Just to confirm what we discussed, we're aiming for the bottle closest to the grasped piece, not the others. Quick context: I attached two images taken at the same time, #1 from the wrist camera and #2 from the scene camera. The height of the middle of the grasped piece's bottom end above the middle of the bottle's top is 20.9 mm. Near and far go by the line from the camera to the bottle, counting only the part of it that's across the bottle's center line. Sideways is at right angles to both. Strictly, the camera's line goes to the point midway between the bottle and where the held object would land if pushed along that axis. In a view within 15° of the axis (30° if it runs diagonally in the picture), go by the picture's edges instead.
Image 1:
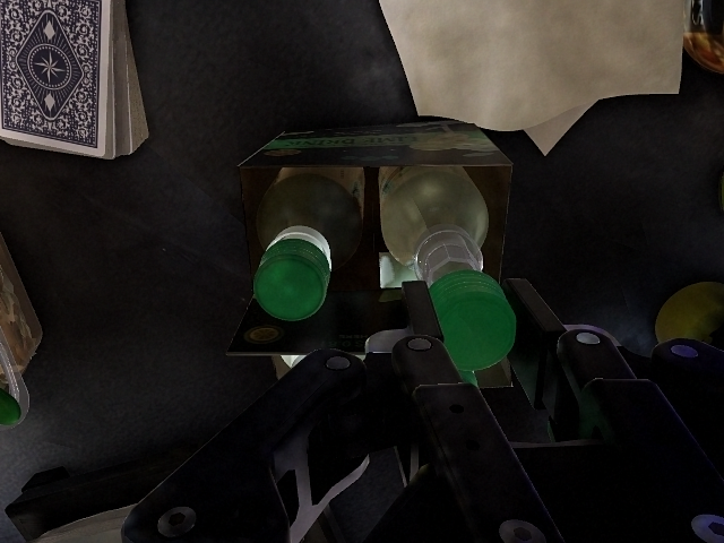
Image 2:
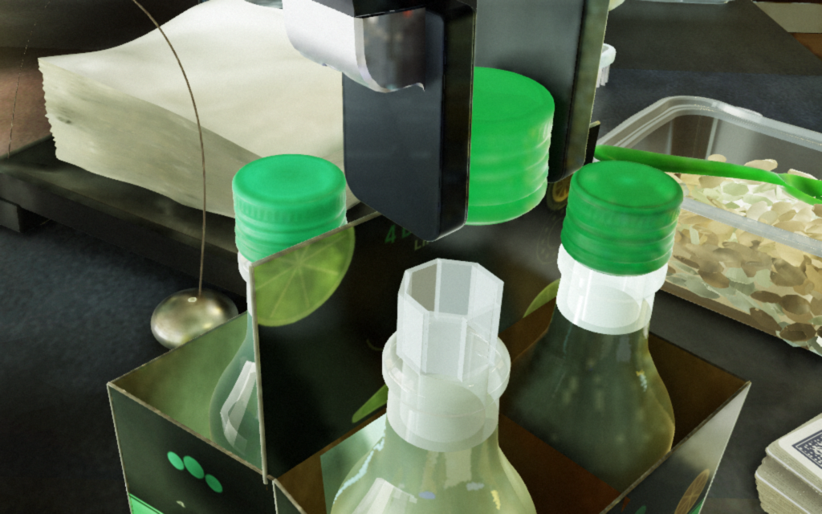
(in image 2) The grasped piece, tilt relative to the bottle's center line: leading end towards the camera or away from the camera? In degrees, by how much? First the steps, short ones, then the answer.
Leading end at x=470, y=190
10 mm back along its center line: x=473, y=137
If it were straight, that would be at x=474, y=137
The difference has a component of 0.6 px towards the camera
At about 2.56 px/mm, that's 0.6 / 2.56 = 0.2 mm
Its back end leans asin(0.2 / 10) = 1° that way, so its leading end points away from the camera
Answer: 1° away
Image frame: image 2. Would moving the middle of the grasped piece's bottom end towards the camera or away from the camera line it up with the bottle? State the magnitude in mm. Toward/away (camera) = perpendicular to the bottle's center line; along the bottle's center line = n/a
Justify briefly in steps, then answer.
Image 2: leading end at x=470, y=190, bottle at x=451, y=287
Image 1: leading end at x=462, y=305, bottle at x=454, y=283
Let g be the gap along the axis, d the offset away from image 2's camera, and s the offset to the right in image 2
s ≈ 2.0 mm
In image 2 it looks 16.7 mm out along the axis: 0.82 g + 0.57 d = 16.7
In image 1 it looks 0.0 mm across the axis (right is positive): -0.93 d - 0.38 s = 0.0
Solving: g = 20.9 mm, d = -0.8 mm
Answer: 0.8 mm away
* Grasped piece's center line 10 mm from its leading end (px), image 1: x=468, y=321
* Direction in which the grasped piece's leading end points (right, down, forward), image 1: [-0.01, -0.38, 0.92]
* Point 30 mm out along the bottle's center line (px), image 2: x=462, y=139
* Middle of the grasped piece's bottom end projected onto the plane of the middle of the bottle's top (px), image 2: x=462, y=290
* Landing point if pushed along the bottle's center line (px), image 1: x=452, y=278
